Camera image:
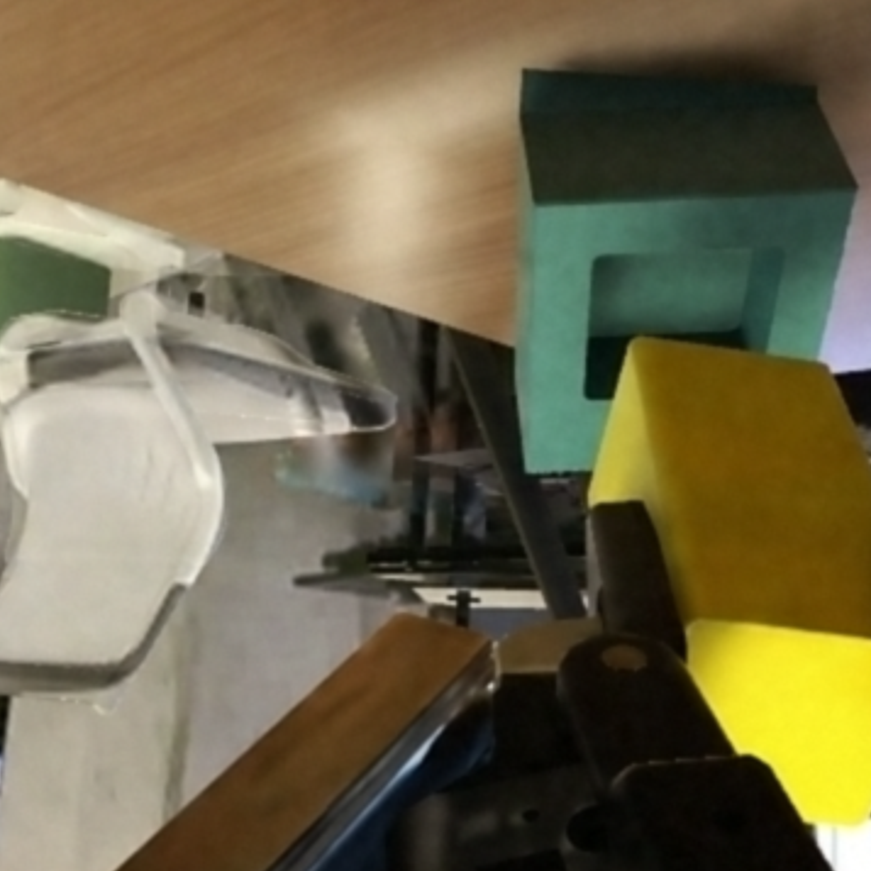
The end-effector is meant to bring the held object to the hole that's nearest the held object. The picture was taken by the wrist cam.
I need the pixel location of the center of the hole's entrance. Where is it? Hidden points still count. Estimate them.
(679, 327)
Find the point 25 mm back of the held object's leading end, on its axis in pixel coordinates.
(732, 539)
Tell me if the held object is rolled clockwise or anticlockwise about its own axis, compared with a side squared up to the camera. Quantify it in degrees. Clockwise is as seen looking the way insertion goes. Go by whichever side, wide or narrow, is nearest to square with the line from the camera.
27.5° clockwise
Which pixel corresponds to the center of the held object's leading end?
(704, 433)
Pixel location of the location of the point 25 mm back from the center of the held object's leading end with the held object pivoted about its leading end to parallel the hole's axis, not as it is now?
(738, 561)
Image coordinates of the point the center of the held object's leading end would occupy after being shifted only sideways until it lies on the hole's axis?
(713, 454)
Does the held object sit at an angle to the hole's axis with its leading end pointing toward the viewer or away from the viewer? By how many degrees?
9.9° away
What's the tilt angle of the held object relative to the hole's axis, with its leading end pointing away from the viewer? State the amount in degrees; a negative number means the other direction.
9.9
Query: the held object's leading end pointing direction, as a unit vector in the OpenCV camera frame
[0.02, -0.57, 0.82]
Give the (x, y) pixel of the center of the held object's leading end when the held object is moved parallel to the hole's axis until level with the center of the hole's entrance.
(671, 306)
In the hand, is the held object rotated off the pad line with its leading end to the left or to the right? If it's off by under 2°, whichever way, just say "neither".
neither
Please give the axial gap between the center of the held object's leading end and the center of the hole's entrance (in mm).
30.2
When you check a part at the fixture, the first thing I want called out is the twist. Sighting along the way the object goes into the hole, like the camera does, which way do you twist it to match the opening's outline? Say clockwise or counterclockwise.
counterclockwise
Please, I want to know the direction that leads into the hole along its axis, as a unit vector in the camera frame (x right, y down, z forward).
[-0.03, -0.70, 0.71]
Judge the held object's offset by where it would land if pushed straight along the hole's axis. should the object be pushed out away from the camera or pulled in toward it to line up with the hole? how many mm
pushed out away from the camera, 4.9 mm
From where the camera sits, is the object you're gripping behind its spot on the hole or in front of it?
In front
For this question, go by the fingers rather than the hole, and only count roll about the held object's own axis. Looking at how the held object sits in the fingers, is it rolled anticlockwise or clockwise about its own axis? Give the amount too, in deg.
10.2° clockwise
